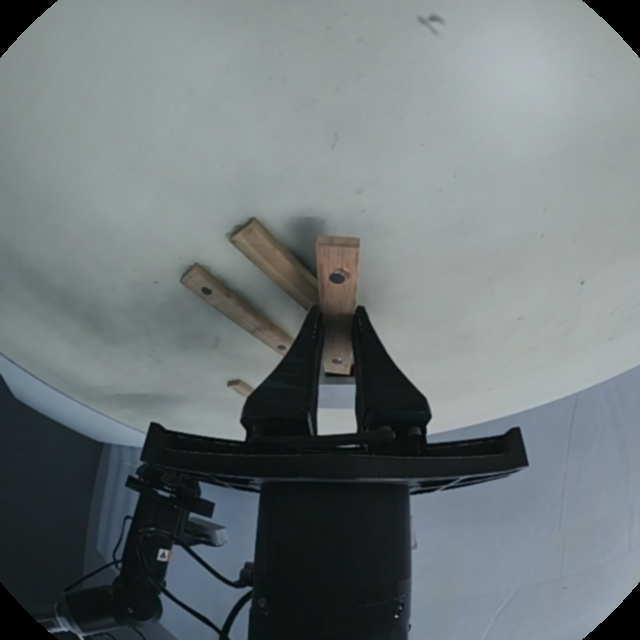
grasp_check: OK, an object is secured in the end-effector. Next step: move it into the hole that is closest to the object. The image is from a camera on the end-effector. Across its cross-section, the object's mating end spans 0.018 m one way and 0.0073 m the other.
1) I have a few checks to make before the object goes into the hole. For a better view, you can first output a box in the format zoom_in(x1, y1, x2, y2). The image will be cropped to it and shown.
zoom_in(290, 290, 390, 390)
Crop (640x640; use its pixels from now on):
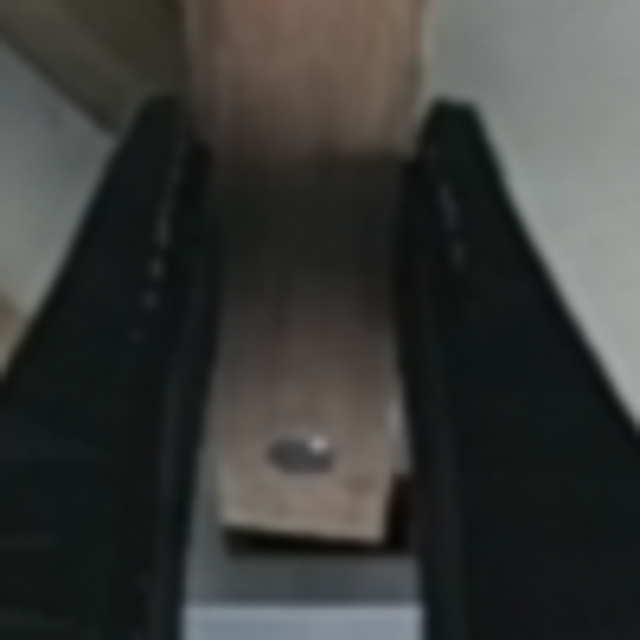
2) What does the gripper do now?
Turn the object 6.7° counterclockwise, as seen from its tail end. Shift the object 3 mm right and 2 mm to the far side. Then guide it straight in.
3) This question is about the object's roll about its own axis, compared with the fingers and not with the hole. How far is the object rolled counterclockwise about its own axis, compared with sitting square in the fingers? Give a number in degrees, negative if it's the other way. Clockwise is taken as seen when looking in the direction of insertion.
-6.8
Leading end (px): (304, 504)
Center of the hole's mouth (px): (332, 515)
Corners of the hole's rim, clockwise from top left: (246, 480), (417, 481), (419, 551), (244, 550)
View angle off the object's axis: 27.8°
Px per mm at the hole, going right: 8.8
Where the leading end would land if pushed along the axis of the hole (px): (303, 531)
